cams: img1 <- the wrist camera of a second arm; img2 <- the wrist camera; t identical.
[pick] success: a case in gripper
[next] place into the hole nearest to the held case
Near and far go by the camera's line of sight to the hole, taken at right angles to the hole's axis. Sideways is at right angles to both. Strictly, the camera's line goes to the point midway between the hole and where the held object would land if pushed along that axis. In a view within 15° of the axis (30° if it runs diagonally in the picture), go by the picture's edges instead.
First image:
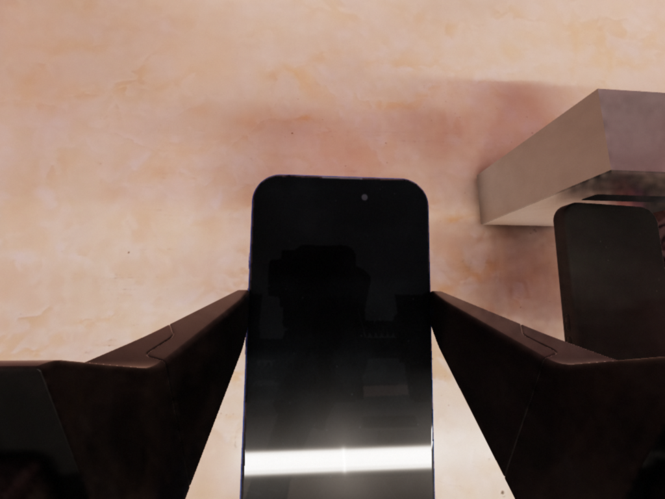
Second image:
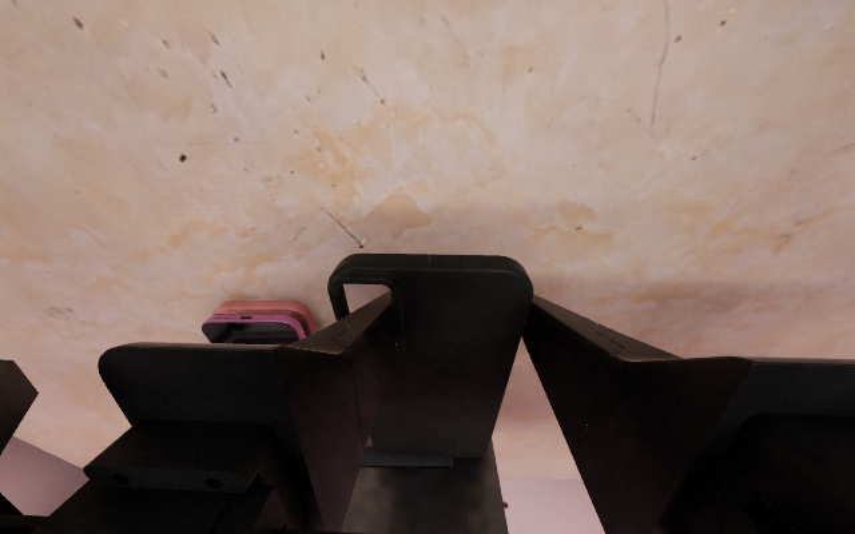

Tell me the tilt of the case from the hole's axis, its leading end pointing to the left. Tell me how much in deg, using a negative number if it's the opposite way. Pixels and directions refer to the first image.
-1.2
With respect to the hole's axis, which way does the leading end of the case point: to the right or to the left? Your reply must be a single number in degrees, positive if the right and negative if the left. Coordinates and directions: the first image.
1.2
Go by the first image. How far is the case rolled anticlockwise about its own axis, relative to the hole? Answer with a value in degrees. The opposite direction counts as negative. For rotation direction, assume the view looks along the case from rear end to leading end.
-1.7
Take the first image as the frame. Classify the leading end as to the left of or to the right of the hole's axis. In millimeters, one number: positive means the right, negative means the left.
-17.3
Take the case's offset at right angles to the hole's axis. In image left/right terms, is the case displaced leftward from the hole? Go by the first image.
Yes
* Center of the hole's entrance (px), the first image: x=636, y=198
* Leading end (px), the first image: x=603, y=206
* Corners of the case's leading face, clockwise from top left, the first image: x=559, y=205, x=572, y=201, x=648, y=206, x=632, y=210
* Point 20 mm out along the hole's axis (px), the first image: x=641, y=225
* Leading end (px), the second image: x=429, y=447
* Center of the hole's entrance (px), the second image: x=395, y=456
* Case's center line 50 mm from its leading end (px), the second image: x=429, y=409
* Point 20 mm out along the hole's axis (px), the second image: x=392, y=443
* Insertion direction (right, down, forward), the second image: [0.03, 0.83, 0.56]
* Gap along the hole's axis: 5.0 mm
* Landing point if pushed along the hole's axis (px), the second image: x=429, y=450
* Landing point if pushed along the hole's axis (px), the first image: x=602, y=199
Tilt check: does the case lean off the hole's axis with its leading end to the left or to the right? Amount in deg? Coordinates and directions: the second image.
Left, 1.5°
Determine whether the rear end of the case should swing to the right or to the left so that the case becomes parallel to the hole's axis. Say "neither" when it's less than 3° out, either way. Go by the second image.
neither
